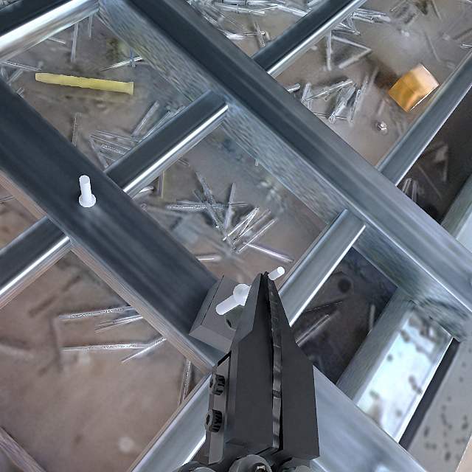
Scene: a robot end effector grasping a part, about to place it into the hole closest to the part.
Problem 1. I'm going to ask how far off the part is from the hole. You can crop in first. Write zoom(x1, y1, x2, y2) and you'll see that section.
zoom(160, 250, 270, 360)
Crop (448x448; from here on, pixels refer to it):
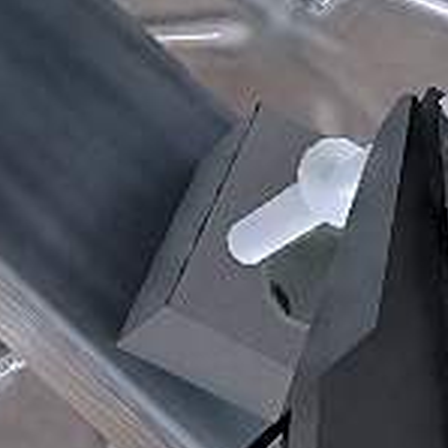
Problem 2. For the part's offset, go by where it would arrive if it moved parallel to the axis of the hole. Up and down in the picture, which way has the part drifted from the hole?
Up
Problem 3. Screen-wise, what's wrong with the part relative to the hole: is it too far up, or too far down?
It's too far up on the screen.
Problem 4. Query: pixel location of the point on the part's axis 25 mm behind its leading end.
(344, 179)
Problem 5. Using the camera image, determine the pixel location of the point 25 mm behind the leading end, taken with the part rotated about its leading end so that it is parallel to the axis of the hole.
(309, 194)
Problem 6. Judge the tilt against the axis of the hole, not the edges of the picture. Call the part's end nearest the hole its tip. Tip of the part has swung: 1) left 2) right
1
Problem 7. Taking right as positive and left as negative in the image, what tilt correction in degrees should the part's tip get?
8°
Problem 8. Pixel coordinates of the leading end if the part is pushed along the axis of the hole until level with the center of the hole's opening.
(228, 257)
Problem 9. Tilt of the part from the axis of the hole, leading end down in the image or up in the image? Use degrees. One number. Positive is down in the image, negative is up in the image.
4
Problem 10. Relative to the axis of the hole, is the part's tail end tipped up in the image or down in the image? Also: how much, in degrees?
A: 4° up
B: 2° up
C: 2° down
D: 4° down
A
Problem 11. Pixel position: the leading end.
(247, 241)
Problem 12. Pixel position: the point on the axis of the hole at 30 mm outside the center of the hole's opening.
(396, 226)
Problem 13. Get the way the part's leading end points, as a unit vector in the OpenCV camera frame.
[-0.40, 0.39, 0.83]
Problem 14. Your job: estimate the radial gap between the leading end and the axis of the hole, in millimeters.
10 mm
